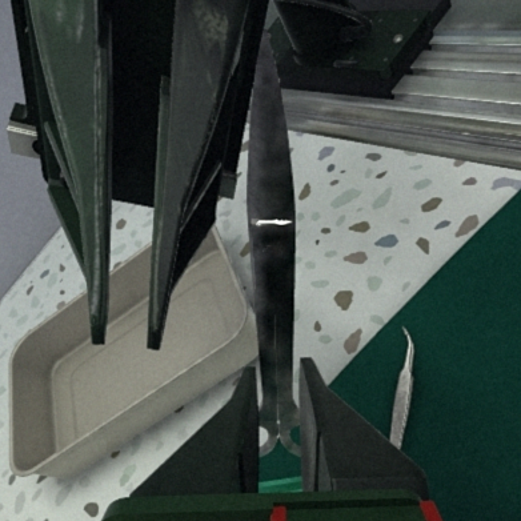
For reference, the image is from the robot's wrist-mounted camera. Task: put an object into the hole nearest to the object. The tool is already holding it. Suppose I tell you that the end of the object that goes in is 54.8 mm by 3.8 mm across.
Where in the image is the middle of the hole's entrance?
(281, 487)
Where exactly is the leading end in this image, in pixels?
(279, 457)
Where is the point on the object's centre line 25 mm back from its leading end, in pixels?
(278, 416)
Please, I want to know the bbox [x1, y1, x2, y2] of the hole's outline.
[217, 475, 343, 501]
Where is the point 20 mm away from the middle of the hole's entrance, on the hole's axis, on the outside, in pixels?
(280, 457)
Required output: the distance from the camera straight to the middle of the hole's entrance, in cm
21.9 cm
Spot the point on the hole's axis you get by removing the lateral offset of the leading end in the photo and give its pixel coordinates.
(279, 456)
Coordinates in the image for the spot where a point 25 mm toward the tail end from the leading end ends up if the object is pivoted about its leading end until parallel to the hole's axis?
(277, 412)
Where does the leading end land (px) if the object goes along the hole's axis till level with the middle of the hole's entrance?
(281, 489)
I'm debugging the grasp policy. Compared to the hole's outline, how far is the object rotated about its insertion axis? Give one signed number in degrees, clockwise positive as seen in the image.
8°
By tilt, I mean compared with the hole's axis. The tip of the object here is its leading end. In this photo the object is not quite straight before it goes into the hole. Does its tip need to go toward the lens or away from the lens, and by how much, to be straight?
Toward the lens, 6°
